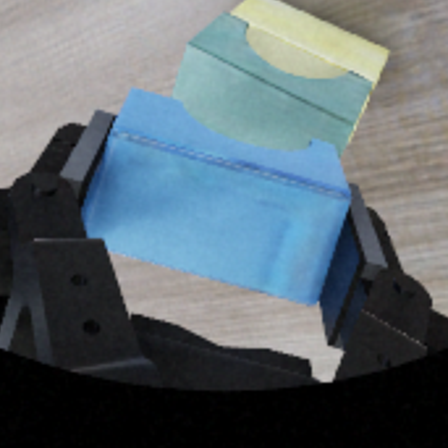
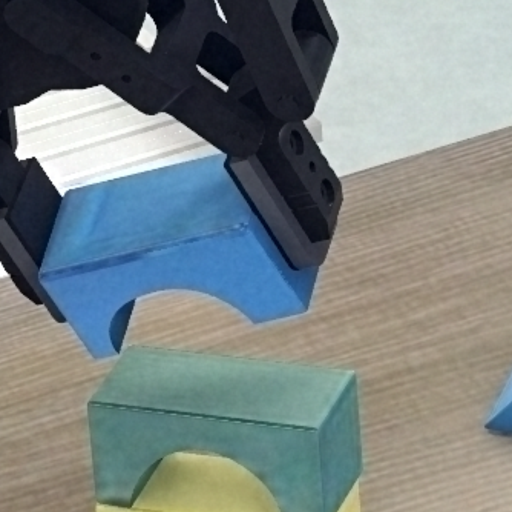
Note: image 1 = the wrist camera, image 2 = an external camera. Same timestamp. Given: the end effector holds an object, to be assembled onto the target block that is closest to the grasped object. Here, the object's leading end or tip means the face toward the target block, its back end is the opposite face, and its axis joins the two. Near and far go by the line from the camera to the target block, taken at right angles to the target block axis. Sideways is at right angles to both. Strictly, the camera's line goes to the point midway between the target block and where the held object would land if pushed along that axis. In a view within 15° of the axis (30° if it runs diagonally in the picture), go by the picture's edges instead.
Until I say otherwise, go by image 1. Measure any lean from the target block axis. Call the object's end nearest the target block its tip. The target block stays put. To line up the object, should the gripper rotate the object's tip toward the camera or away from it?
Rotate the tip 23° toward the camera.
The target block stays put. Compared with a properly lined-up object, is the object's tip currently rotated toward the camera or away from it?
The tip is rotated 23° away from the camera.
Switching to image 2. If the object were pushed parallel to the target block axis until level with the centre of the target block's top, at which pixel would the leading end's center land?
[220, 385]
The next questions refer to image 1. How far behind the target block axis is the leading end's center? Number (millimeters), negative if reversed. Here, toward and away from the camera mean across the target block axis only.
-0.3
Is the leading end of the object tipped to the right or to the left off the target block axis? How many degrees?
left, 15 deg
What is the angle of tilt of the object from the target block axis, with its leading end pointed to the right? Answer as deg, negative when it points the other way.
-15
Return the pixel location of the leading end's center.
[218, 164]
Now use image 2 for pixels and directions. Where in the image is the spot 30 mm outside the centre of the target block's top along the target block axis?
[213, 279]
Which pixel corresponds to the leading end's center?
[212, 291]
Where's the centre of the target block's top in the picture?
[221, 385]
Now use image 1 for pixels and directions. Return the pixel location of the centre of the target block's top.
[253, 117]
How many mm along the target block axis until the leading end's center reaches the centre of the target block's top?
26.8 mm
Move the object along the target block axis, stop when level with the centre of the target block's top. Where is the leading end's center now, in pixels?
[254, 117]
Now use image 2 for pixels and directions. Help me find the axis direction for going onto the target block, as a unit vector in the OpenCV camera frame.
[0.08, 0.87, 0.49]
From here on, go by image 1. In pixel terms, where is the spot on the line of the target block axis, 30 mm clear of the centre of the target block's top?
[213, 171]
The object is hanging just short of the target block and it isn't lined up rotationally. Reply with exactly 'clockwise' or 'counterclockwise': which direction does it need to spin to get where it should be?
clockwise
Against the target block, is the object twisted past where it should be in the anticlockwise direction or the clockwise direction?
anticlockwise
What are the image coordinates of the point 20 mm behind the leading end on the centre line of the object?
[218, 199]
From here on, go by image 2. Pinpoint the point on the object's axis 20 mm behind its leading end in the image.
[172, 237]
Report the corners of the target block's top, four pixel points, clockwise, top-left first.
[127, 341], [357, 368], [319, 431], [85, 402]
